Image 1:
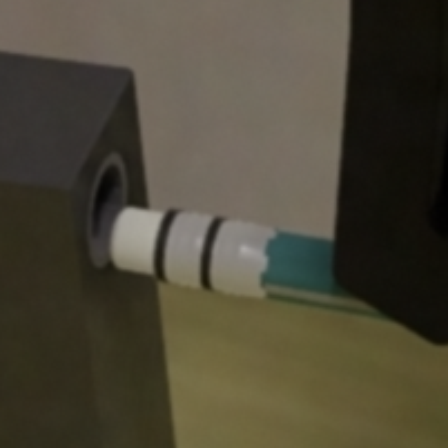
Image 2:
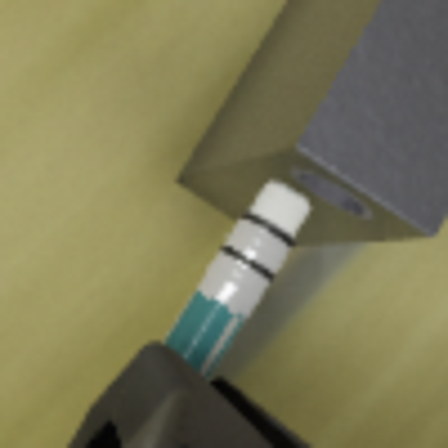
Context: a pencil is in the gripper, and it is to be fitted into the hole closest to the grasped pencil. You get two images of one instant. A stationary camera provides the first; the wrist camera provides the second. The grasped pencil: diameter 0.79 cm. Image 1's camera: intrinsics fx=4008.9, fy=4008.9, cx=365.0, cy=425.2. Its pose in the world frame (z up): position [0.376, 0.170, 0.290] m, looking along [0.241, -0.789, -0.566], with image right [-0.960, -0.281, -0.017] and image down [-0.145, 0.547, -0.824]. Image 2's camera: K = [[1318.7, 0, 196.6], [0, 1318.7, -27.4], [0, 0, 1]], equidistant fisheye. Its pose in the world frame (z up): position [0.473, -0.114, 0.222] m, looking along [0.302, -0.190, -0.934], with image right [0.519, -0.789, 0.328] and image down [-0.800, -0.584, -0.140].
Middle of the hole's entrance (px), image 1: x=107, y=210
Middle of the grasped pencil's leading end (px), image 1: x=118, y=236
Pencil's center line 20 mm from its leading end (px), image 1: x=297, y=268
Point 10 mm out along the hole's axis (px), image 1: x=195, y=222
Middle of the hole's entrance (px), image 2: x=331, y=193
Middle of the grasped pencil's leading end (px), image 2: x=290, y=192
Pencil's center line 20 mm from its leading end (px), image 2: x=209, y=323
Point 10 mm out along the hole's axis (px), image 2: x=292, y=258
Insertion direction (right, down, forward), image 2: [0.52, -0.80, 0.30]
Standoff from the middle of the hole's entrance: 0.30 cm
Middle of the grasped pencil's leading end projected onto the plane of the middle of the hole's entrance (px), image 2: x=302, y=172
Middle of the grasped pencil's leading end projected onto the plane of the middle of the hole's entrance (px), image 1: x=91, y=232

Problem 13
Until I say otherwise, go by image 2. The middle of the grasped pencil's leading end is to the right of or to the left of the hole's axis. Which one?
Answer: Left

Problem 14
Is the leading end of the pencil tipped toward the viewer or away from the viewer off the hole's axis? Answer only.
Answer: Toward

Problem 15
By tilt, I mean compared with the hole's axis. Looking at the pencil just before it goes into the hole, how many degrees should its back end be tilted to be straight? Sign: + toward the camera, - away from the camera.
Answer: +2.5°

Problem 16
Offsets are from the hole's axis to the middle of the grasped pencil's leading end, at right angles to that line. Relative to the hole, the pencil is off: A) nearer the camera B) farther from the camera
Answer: A

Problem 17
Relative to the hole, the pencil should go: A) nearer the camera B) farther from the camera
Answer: B

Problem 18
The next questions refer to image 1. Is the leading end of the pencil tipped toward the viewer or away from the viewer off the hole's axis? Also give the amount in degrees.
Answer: Toward, 1.8°
